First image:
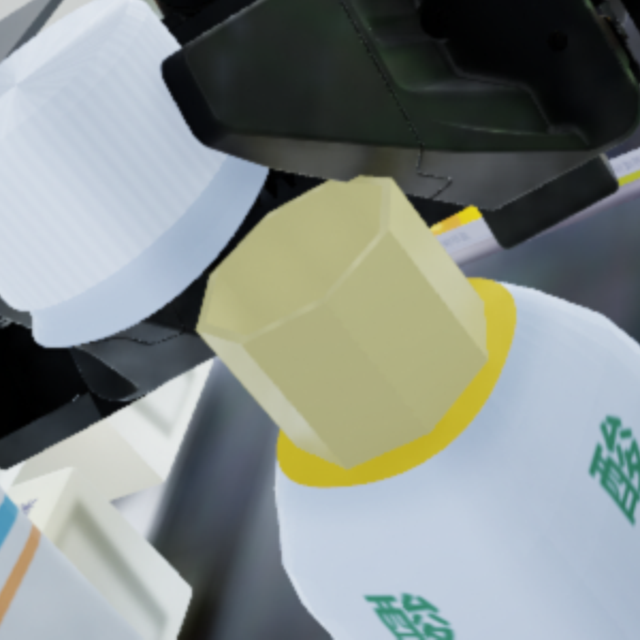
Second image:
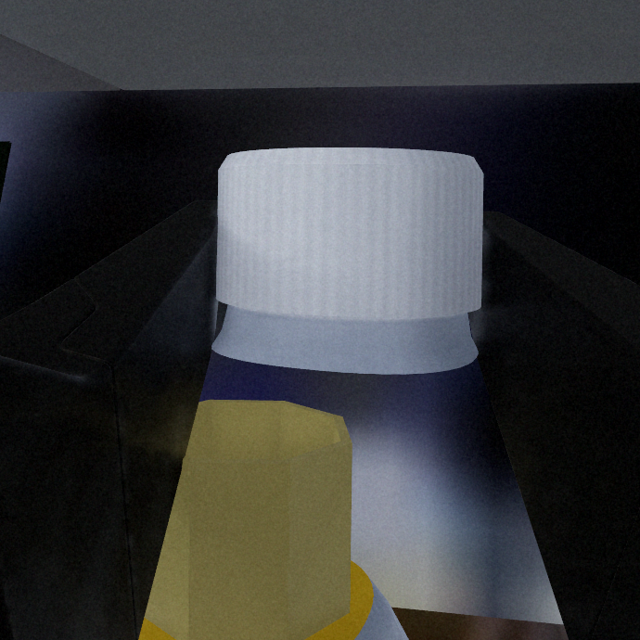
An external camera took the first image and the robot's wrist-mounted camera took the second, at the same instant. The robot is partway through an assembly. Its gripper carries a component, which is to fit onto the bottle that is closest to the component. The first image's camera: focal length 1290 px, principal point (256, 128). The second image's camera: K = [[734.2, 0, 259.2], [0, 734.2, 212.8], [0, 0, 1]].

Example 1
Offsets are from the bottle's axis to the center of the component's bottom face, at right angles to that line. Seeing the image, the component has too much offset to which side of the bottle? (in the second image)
The right

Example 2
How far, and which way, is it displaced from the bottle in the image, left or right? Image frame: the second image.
14 mm right

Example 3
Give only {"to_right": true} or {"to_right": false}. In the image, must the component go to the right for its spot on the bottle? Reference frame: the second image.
{"to_right": false}

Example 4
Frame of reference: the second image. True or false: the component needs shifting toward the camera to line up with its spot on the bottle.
True

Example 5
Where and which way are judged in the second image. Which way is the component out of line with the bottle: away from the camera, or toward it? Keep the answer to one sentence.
It is out of line away from the camera.

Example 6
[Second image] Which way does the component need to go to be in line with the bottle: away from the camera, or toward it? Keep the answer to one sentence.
It needs to go toward the camera.
